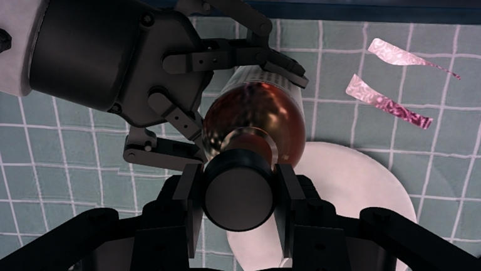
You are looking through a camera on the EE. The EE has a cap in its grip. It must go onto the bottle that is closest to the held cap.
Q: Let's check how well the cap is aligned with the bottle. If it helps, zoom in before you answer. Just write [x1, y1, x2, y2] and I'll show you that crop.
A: [180, 80, 340, 240]
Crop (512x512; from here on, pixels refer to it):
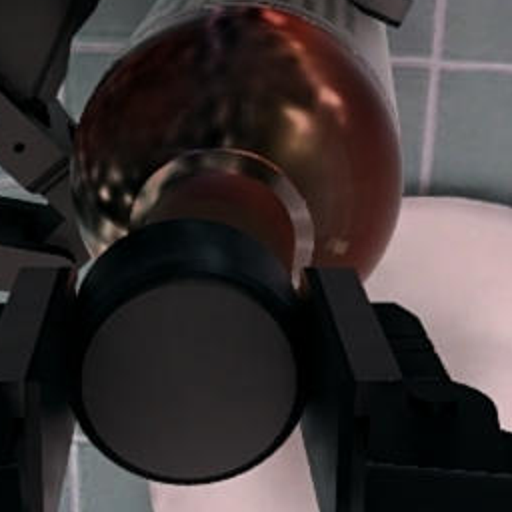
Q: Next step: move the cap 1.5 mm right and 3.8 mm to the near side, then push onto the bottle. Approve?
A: Not yet. That move goes the wrong way. Tilt the cap's back end 7 degrees left and 3 degrees to the far side, pivoting on its leading end. Shift the cap 1.5 mm right and 3.8 mm to the far side. Then push it straight on.
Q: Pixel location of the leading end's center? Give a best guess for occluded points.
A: (186, 324)
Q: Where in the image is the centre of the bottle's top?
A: (210, 275)
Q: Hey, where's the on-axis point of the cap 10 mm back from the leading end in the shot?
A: (188, 359)
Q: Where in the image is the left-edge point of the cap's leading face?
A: (74, 301)
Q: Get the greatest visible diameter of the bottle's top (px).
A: 162
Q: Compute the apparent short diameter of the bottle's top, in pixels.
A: 147
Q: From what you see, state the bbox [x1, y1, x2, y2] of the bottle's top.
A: [131, 199, 292, 348]
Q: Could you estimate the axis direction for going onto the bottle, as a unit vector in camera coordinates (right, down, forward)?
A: [0.12, -0.33, 0.93]
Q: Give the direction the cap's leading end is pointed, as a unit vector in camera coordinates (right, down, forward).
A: [-0.02, -0.31, 0.95]
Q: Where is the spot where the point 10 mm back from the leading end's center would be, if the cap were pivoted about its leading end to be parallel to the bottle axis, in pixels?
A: (177, 360)
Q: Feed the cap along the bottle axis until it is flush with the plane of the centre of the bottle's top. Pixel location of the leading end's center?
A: (206, 251)
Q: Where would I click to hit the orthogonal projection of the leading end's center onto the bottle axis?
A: (191, 351)
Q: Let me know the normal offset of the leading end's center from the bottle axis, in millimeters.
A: 4.1
